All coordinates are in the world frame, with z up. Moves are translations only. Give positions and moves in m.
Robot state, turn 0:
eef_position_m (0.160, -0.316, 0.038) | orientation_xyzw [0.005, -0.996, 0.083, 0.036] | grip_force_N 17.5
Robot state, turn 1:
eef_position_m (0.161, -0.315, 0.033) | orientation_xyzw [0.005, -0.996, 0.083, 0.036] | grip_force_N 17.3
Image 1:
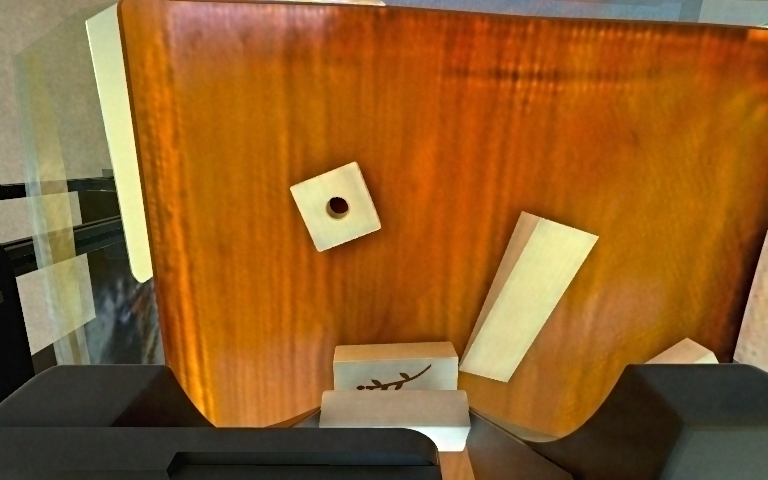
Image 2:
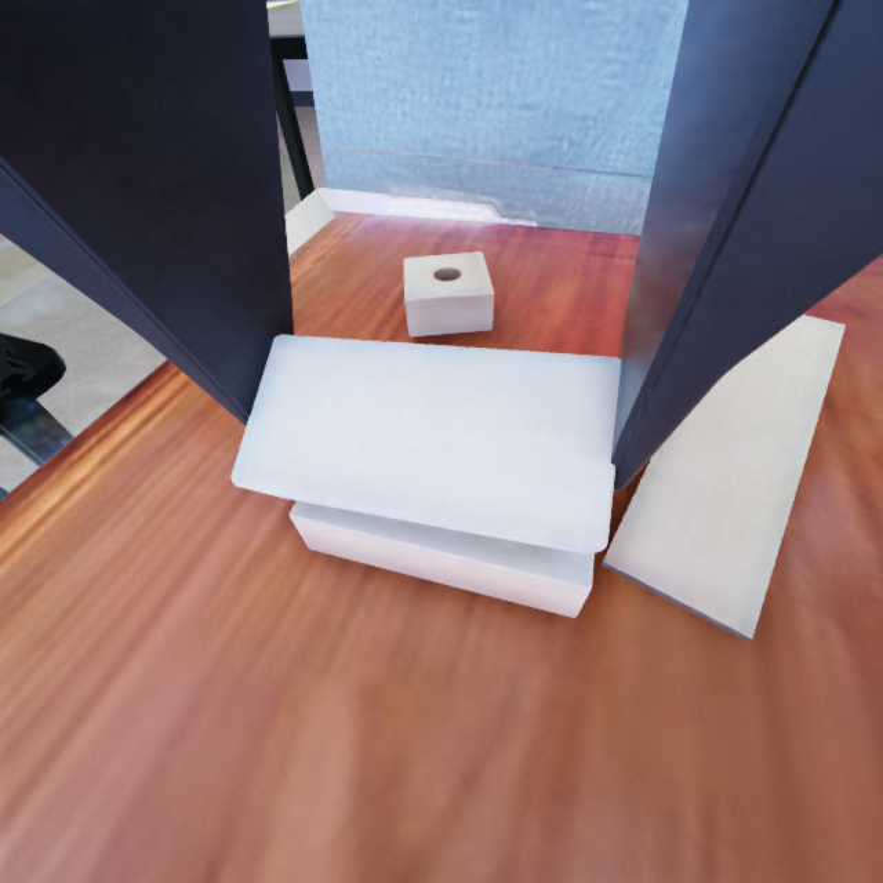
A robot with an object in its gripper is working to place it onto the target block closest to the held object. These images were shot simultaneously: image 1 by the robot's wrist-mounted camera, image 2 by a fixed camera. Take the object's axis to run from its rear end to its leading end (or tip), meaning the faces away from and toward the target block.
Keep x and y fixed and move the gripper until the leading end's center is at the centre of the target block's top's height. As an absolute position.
(0.161, -0.315, 0.021)
